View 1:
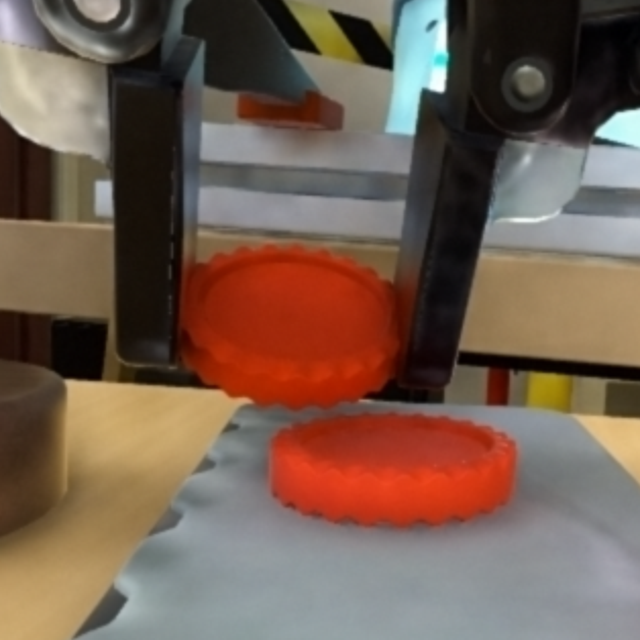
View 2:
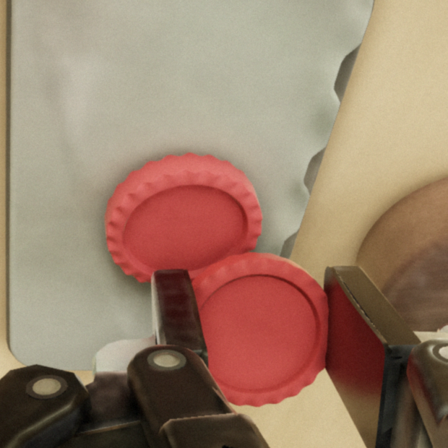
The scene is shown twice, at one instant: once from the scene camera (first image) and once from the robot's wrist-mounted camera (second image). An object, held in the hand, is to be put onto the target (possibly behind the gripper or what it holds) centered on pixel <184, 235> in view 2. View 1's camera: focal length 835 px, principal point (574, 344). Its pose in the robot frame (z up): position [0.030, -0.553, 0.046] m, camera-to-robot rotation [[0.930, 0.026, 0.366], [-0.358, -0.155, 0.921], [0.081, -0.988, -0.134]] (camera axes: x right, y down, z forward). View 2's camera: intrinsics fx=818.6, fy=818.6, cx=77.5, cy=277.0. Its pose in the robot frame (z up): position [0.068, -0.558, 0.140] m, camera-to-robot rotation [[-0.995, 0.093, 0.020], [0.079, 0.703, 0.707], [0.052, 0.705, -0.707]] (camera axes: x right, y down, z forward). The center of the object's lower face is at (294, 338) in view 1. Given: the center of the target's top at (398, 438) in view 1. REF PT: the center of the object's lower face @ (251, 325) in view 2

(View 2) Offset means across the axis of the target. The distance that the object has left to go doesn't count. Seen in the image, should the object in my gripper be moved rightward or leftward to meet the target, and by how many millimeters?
Leftward, 8.8 mm
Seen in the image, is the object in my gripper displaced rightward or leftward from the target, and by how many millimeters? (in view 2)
Rightward, 8.8 mm
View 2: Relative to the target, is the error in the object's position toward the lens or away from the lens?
Away from the lens
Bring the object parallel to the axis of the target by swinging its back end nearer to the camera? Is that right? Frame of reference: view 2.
no
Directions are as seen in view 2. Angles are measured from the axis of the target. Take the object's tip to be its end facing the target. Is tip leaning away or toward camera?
away
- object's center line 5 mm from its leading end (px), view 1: (297, 310)
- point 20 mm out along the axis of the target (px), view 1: (406, 289)
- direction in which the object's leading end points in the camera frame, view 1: [-0.28, 0.78, 0.55]
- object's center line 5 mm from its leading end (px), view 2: (255, 333)
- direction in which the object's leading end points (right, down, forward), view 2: [0.03, -0.27, 0.96]
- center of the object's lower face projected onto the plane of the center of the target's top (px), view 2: (241, 289)
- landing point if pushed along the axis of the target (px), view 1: (291, 408)
